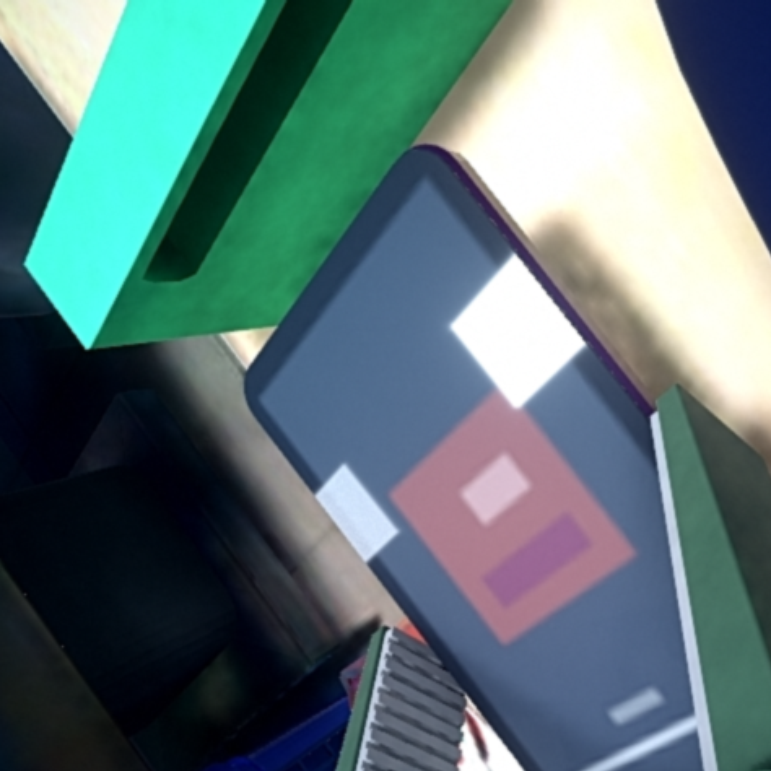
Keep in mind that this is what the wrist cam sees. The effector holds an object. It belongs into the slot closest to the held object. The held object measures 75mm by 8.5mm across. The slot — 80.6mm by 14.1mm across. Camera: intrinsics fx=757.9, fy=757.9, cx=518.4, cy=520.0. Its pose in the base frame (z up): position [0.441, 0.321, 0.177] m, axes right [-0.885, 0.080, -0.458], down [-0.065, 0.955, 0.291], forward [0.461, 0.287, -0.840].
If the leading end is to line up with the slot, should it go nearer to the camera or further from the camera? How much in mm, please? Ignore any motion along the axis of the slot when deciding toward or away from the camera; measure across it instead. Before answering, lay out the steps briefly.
Leading end at (323, 270), slot at (244, 140)
Gap along the axis ≈ 28.3 mm
Pushed straight in, it lands at (242, 164)
Its miss has a component of 17.8 px further from the camera
Scale that way ≈ 3.25 px/mm
Offset = 17.8 / 3.25 = 5.5 mm
Answer: Nearer, 5.5 mm
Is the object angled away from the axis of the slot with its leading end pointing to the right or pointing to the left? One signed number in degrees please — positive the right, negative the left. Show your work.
Leading end at (323, 270)
50 mm back along its center line: (471, 463)
If it were straight, that would be at (469, 464)
The difference has a component of 2.6 px to the right
At about 4.96 px/mm, that's 2.6 / 4.96 = 0.5 mm
Its rear end leans asin(0.5 / 50) = 1° that way, so its leading end points to the left
Answer: -1
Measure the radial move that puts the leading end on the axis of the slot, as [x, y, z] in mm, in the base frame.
[-4.5, -3.5, 2.9]
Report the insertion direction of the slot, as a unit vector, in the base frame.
[0.61, -0.79, 0.00]
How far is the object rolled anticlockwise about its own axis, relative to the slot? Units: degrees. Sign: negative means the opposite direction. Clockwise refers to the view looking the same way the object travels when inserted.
-1
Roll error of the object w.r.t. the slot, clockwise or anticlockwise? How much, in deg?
Clockwise, 1 degree
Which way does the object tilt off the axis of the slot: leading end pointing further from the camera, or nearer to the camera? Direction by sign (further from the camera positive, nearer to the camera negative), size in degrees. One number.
-1
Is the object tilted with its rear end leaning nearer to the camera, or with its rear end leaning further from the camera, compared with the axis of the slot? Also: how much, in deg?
Further, 1 degree
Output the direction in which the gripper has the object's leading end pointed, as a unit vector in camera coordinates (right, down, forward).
[-0.61, -0.79, 0.04]
